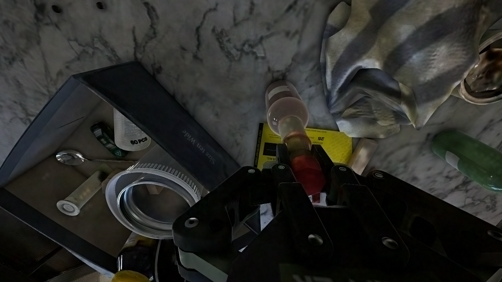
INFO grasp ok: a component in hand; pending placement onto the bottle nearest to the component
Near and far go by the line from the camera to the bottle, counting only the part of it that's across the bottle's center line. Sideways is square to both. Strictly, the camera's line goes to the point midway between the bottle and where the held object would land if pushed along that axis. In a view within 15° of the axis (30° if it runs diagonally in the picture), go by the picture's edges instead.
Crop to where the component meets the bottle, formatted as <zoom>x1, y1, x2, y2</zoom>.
<zoom>230, 110, 330, 210</zoom>
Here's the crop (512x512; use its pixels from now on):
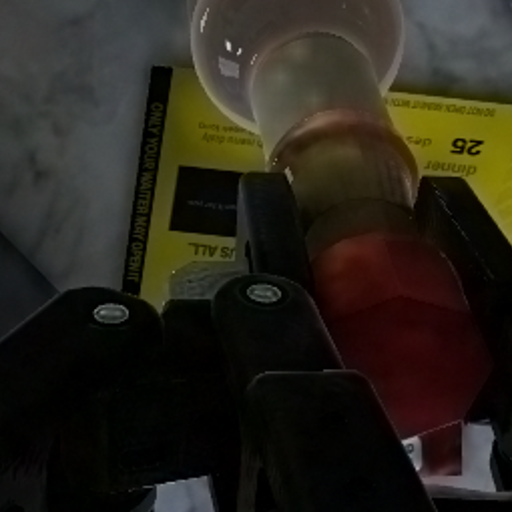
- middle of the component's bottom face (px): [375, 303]
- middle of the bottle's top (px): [361, 246]
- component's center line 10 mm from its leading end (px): [390, 349]
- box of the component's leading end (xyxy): [291, 232, 461, 369]
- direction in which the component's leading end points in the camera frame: [0.04, -0.48, 0.88]
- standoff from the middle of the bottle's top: 20.6 mm
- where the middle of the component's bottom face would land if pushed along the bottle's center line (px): [351, 224]

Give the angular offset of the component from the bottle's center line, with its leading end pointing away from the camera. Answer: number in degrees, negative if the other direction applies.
0

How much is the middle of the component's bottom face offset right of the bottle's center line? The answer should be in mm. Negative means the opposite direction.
-0.4

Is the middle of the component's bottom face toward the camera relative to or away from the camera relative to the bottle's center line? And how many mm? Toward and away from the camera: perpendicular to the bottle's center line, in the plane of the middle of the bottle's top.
toward, 4.6 mm

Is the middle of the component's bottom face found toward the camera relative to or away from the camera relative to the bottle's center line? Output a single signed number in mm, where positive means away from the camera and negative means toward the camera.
-4.6
